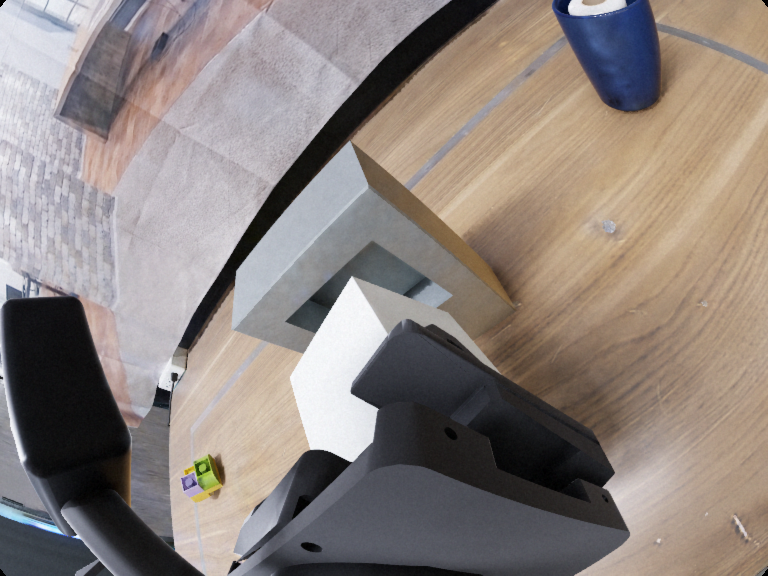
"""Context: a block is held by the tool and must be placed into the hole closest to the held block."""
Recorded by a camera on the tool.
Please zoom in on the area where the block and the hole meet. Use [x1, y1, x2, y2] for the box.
[210, 180, 510, 480]
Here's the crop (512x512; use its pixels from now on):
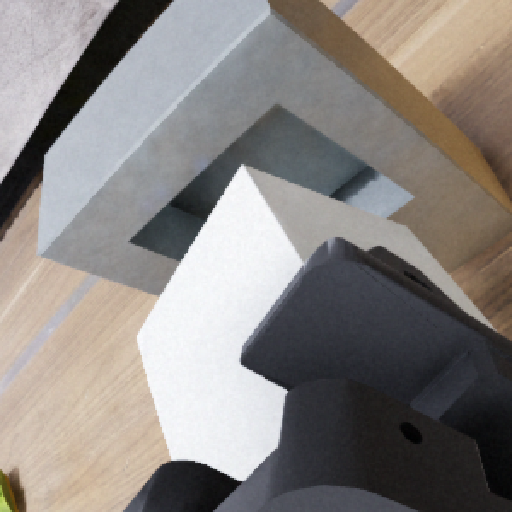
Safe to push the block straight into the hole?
No. Swing the block's back end 11 degrees left and 10 degrees to the far side, pivoting on its leading end. Roll it 8 degrees clockwise, as seen from its back end. Move the block 5 mm right. Then guide it straight in.
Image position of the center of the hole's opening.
(276, 219)
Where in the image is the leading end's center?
(276, 281)
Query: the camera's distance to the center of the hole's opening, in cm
18.4 cm
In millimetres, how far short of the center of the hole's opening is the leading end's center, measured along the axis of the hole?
24 mm
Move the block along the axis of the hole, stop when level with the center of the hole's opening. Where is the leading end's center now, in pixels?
(260, 221)
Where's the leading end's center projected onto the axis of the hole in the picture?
(293, 278)
